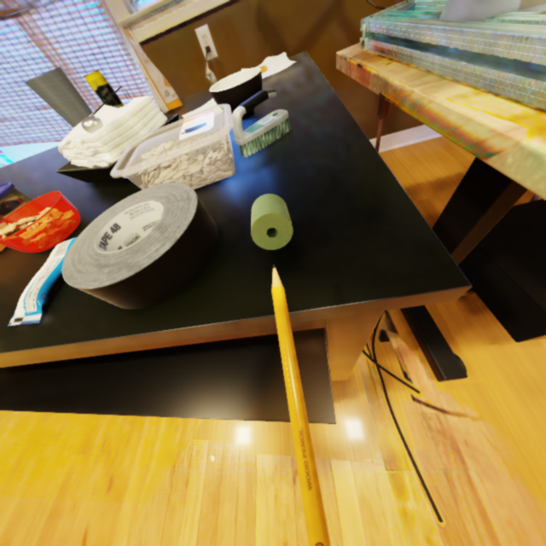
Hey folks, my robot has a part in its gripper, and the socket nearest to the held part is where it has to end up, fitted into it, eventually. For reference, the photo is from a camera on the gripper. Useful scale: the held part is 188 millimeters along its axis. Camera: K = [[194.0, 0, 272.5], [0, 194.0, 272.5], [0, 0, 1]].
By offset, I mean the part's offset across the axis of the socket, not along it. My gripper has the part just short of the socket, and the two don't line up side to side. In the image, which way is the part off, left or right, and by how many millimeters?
Left, 2 mm
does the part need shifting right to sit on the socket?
yes
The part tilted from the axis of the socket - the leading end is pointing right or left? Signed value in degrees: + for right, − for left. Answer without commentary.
-2
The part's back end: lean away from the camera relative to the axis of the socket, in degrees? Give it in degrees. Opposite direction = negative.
20
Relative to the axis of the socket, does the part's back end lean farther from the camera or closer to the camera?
farther
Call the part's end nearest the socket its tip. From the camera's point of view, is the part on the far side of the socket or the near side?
The near side
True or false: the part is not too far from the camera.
True
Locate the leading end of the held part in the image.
(273, 264)
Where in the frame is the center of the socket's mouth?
(272, 232)
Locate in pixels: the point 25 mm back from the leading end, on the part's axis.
(279, 301)
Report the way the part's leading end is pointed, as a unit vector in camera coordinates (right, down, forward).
[-0.14, -0.88, 0.46]
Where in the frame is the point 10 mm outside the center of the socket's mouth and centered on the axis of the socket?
(273, 239)
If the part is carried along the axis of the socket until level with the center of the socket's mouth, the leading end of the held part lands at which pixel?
(269, 229)
